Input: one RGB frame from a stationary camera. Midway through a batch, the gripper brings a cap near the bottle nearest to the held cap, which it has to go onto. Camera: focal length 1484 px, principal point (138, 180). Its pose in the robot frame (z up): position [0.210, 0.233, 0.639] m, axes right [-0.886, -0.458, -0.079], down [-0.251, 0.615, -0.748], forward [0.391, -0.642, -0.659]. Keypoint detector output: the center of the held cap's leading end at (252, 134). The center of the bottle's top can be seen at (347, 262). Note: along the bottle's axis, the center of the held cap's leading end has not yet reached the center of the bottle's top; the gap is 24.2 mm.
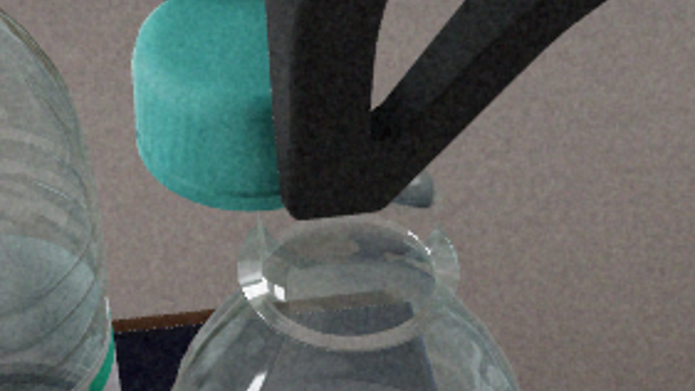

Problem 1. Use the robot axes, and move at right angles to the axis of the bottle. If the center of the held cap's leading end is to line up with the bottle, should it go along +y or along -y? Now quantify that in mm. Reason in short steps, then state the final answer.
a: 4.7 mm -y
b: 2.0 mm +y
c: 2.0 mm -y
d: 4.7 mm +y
Move right ≈ 13.2 mm, along [-0.92, -0.39, 0.00]
Move to the far side ≈ -0.5 mm, along [0.39, -0.92, 0.00]
y: 13.2 × -0.39 + -0.5 × -0.92 = -4.7 mm
So: a
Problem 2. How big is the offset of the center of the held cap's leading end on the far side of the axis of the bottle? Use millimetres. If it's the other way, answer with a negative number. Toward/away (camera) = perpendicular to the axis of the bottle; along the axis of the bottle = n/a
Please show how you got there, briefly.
Bottom at (252, 134), bottle at (347, 262)
Gap along the axis ≈ 24.2 mm
Pushed straight on, it lands at (256, 260)
Its miss has a component of 2.2 px to the far side
Scale that way ≈ 4.83 px/mm
Offset = 2.2 / 4.83 = 0.5 mm
So: 0.5
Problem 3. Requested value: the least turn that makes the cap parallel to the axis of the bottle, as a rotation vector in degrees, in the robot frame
[0, 1, 0]
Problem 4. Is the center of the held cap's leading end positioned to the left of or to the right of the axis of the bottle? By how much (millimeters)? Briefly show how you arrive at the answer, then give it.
Bottom at (252, 134), bottle at (347, 262)
Gap along the axis ≈ 24.2 mm
Pushed straight on, it lands at (256, 260)
Its miss has a component of 90.8 px left
Scale that way ≈ 6.89 px/mm
Offset = 90.8 / 6.89 = 13.2 mm
So: 13.2 mm left
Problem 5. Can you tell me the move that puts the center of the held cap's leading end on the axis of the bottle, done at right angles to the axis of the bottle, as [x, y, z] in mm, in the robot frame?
[-12.3, -4.7, 0.0]
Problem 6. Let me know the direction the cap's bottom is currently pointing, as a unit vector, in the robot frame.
[0.01, 0.00, -1.00]
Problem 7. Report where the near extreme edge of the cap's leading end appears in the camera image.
(249, 213)
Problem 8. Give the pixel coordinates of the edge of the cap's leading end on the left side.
(137, 134)
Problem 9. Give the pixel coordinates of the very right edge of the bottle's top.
(460, 262)
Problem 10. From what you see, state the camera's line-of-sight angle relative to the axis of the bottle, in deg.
45
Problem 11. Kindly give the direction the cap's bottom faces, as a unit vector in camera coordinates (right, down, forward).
[0.07, 0.74, 0.67]
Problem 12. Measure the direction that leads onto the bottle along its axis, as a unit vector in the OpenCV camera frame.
[0.08, 0.75, 0.66]
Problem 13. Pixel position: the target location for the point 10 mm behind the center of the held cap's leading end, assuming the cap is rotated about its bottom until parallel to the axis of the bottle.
(249, 75)
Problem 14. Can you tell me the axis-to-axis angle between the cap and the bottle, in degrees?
1
